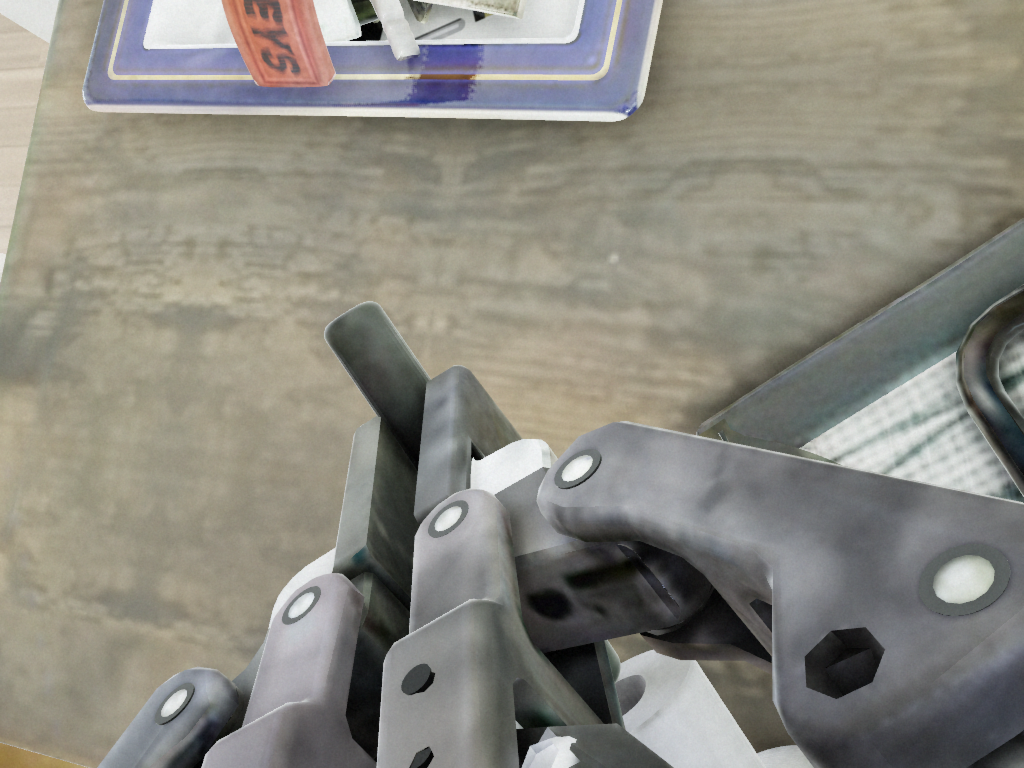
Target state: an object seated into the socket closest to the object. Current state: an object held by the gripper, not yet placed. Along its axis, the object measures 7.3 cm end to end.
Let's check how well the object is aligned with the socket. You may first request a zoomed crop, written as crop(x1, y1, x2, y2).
crop(520, 628, 660, 768)
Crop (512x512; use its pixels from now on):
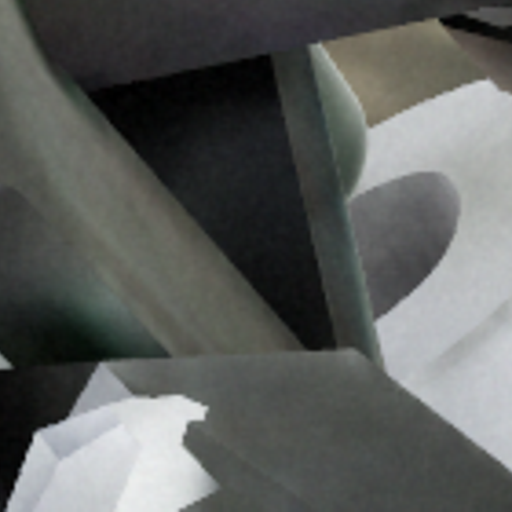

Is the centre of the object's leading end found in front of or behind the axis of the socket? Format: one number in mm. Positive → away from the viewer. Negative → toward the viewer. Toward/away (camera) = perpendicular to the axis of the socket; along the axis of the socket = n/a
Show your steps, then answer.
Leading end at (291, 211), socket at (349, 266)
Gap along the axis ≈ 2.6 mm
Pushed straight in, it lands at (323, 260)
Its miss has a component of 19.3 px away from the viewer
Scale that way ≈ 8.1 px/mm
Offset = 19.3 / 8.1 = 2.4 mm
So: +2.4

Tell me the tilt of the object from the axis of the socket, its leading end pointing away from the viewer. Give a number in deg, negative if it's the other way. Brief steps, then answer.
Leading end at (291, 211)
10 mm back along its center line: (166, 26)
If it were straight, that would be at (168, 25)
The difference has a component of 0.3 px away from the viewer
At about 6.37 px/mm, that's 0.3 / 6.37 = 0.0 mm
Its back end leans asin(0.0 / 10) = 0° that way
So: 0

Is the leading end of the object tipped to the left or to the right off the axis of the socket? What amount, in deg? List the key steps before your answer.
Leading end at (291, 211)
10 mm back along its center line: (166, 26)
If it were straight, that would be at (168, 25)
The difference has a component of 2.3 px to the left
At about 22.76 px/mm, that's 2.3 / 22.76 = 0.1 mm
Its back end leans asin(0.1 / 10) = 1° that way, so its leading end points to the right
So: Right, 1 degree

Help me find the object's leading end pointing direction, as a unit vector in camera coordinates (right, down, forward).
[0.56, 0.83, 0.05]

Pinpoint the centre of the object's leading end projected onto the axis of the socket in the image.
(317, 216)

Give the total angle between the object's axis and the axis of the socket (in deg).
1 degree
